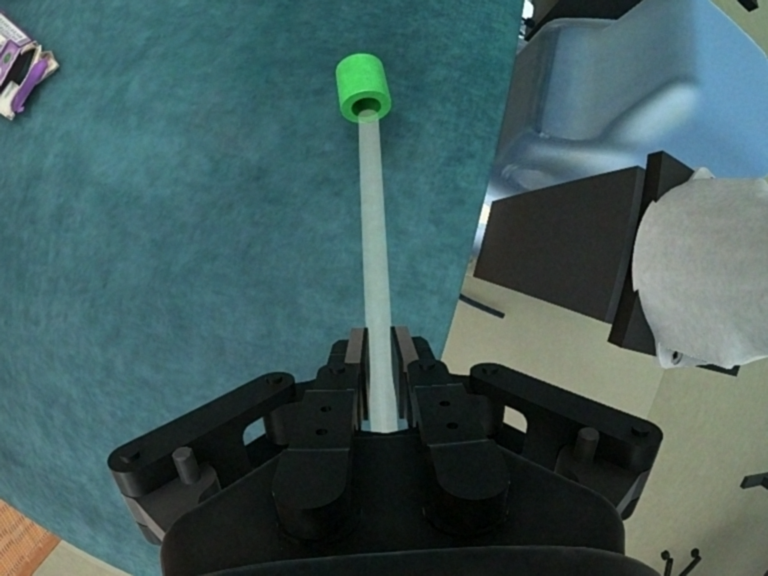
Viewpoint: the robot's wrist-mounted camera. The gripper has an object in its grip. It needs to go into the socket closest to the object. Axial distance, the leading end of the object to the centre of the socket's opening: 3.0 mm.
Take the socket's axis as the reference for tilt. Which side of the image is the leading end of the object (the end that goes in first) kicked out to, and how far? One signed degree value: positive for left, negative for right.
-5°
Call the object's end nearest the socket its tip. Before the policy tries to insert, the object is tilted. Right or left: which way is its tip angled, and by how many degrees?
Right, 5 degrees
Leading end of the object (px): [368, 116]
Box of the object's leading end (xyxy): [358, 109, 378, 122]
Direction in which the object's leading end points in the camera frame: [-0.05, -0.95, 0.29]
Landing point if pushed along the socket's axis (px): [367, 112]
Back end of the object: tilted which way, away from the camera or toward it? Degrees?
Toward the camera, 4°
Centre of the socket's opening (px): [366, 107]
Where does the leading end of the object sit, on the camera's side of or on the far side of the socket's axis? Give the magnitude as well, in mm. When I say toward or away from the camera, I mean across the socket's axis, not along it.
4.3 mm to the far side
